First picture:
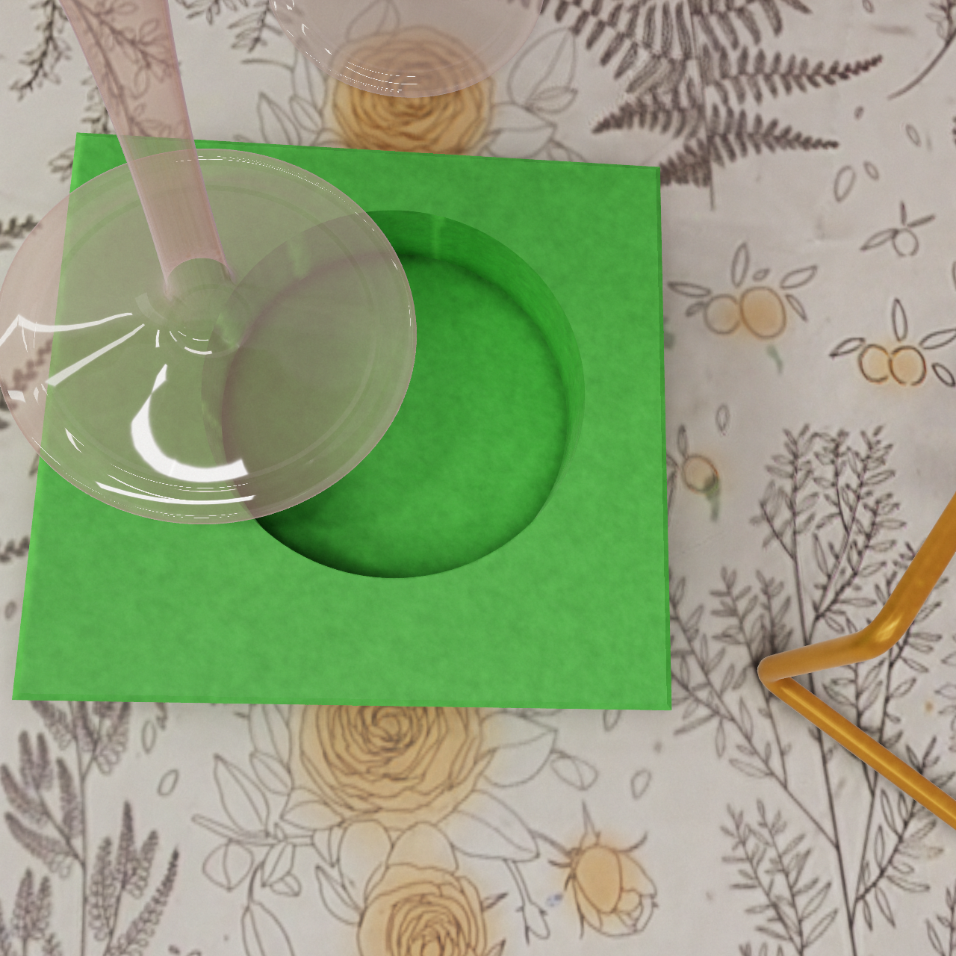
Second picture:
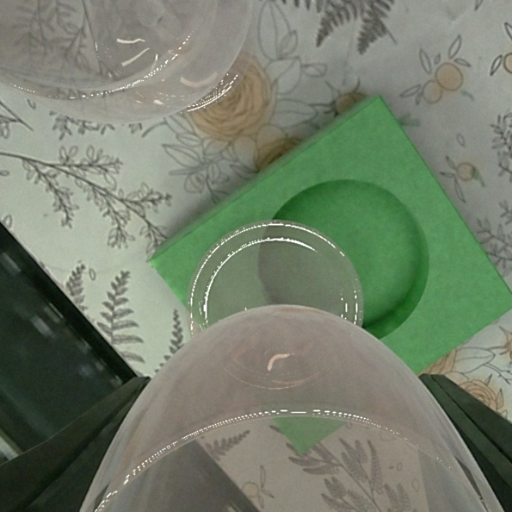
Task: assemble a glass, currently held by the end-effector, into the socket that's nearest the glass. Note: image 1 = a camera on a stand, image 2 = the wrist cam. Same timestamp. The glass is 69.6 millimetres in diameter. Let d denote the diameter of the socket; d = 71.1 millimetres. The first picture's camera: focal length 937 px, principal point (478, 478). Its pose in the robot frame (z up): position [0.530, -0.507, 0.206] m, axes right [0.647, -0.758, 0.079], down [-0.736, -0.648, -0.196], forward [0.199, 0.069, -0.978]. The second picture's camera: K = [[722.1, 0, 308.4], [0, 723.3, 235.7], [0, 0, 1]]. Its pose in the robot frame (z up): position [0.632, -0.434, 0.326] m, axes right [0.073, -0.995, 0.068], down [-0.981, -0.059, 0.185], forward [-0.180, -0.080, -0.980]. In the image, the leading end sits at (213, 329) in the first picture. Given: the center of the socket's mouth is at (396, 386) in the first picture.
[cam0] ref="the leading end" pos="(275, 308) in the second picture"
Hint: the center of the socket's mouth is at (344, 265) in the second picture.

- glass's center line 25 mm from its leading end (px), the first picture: (191, 254)
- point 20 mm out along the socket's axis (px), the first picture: (395, 351)
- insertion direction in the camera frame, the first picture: [-0.08, 0.20, 0.98]
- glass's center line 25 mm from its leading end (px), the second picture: (276, 319)
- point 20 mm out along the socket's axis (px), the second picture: (350, 277)
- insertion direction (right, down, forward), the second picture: [-0.07, -0.18, 0.98]
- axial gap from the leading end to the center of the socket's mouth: 12.3 mm
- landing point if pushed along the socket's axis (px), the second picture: (274, 299)
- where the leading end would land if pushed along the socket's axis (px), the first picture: (226, 353)

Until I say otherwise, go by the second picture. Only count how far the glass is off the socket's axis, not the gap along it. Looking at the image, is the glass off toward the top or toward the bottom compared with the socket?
It's off toward the bottom of the image.

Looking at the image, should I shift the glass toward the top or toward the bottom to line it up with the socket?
Shift it toward the top of the image.

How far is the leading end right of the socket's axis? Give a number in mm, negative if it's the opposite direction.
-28.6

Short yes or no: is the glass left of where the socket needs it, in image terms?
Yes

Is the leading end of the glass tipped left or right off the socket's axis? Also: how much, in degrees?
1 degree right

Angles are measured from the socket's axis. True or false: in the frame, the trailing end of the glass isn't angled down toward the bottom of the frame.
True

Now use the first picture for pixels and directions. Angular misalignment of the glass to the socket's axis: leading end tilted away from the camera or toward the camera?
toward
